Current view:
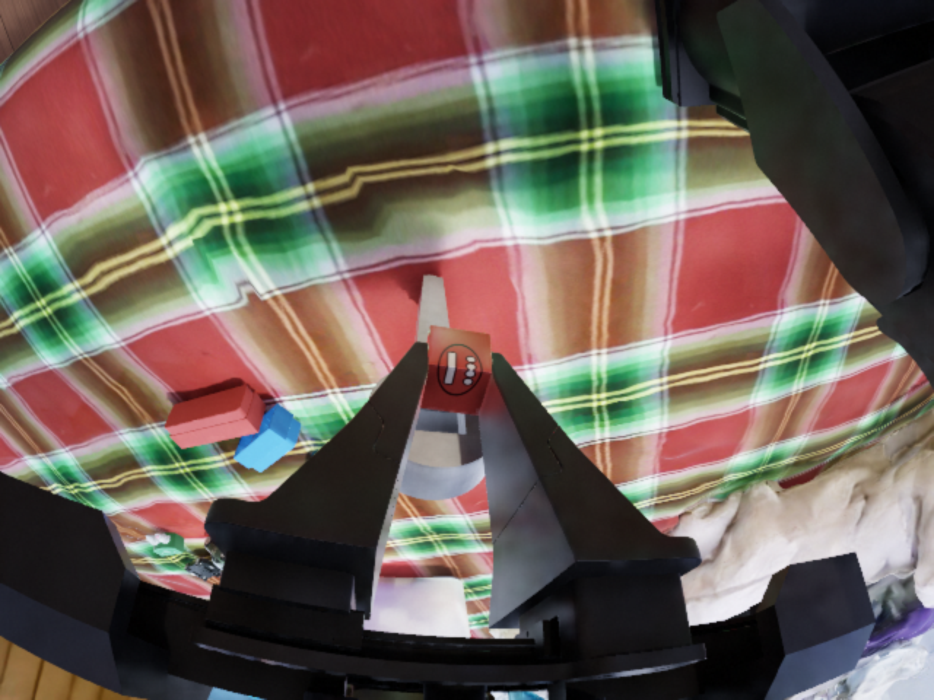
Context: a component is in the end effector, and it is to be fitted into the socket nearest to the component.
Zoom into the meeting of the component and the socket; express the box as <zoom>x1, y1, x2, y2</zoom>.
<zoom>360, 300, 530, 470</zoom>
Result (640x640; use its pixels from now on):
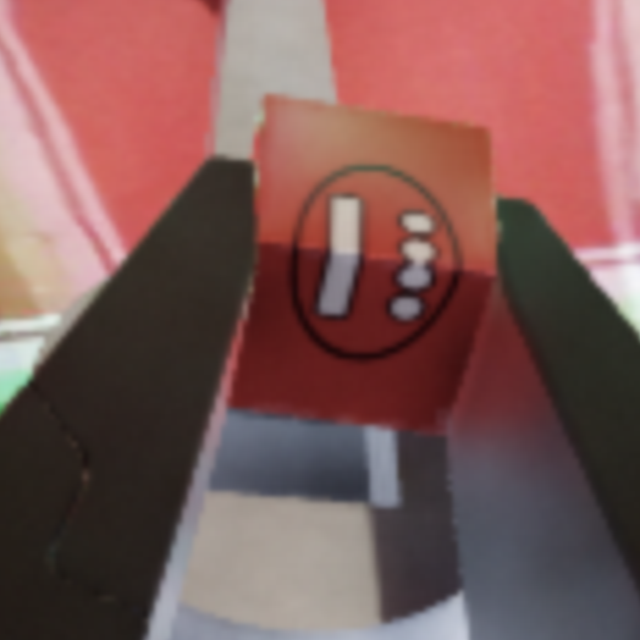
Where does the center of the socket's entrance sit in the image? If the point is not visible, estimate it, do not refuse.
(288, 417)
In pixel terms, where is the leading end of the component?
(336, 345)
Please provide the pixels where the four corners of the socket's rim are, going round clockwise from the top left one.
(183, 332), (387, 352), (400, 506), (179, 489)
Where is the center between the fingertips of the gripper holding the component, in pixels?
(384, 209)
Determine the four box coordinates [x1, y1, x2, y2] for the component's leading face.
[217, 257, 449, 440]
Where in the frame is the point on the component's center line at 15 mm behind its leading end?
(371, 202)
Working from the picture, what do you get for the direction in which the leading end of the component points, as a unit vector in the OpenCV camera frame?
[-0.20, 0.75, 0.63]
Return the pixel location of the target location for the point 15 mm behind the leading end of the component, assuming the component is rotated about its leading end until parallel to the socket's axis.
(371, 205)
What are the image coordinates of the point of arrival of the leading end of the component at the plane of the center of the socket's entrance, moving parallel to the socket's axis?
(306, 459)
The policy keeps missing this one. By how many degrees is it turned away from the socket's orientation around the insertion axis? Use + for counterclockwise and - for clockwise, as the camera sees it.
-3°
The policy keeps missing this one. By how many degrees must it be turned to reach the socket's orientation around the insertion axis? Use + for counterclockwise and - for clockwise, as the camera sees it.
3°
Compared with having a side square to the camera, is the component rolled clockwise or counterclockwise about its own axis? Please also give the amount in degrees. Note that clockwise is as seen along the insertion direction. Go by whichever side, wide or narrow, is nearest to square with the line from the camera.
counterclockwise, 9°
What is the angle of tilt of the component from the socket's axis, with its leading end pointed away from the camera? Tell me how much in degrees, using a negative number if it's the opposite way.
-1
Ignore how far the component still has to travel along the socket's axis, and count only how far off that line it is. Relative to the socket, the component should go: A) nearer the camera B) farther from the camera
B
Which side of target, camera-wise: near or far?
Near.
